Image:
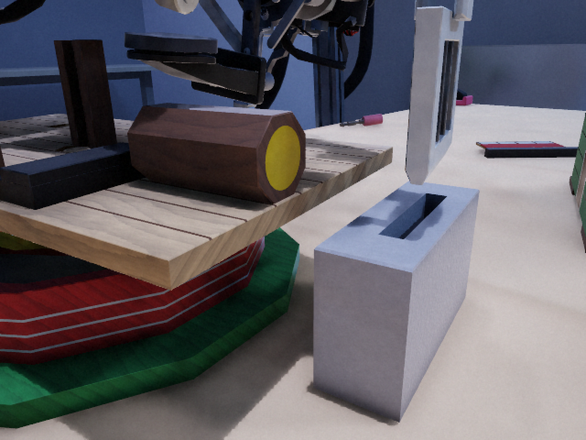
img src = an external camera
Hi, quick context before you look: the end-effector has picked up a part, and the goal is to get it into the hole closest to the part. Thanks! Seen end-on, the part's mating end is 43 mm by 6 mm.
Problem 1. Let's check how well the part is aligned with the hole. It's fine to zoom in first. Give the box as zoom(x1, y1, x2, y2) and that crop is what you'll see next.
zoom(226, 0, 586, 360)
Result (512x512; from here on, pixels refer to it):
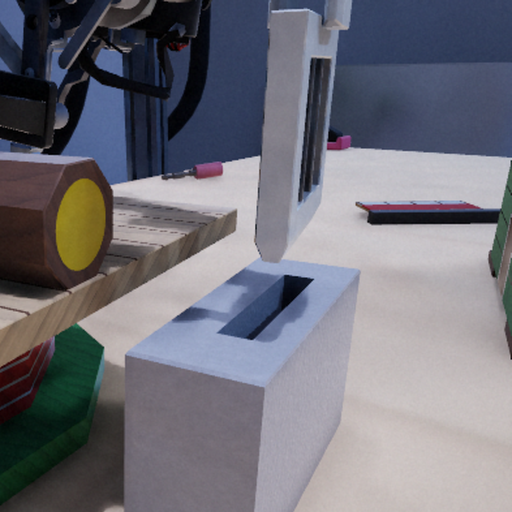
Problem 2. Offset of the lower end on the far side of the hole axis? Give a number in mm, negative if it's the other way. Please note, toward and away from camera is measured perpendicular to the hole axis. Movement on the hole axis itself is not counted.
1
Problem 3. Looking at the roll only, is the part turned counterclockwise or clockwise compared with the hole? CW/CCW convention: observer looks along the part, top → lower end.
Counterclockwise
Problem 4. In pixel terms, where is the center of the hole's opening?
(270, 302)
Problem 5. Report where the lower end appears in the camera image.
(290, 238)
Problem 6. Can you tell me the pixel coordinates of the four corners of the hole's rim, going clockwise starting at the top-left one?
(215, 333), (284, 274), (314, 278), (252, 340)
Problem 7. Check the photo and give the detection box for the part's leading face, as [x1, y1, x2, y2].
[258, 217, 314, 265]
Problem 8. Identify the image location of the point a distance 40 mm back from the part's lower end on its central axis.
(308, 29)
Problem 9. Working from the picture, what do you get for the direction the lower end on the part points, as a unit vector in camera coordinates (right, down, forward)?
[0.02, 0.94, 0.35]
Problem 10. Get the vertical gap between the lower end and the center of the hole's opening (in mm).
14 mm
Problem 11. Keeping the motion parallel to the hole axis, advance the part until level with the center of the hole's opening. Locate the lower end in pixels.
(284, 302)
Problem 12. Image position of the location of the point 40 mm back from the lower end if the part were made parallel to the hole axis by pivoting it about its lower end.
(309, 29)
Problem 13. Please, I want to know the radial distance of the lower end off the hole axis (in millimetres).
3 mm
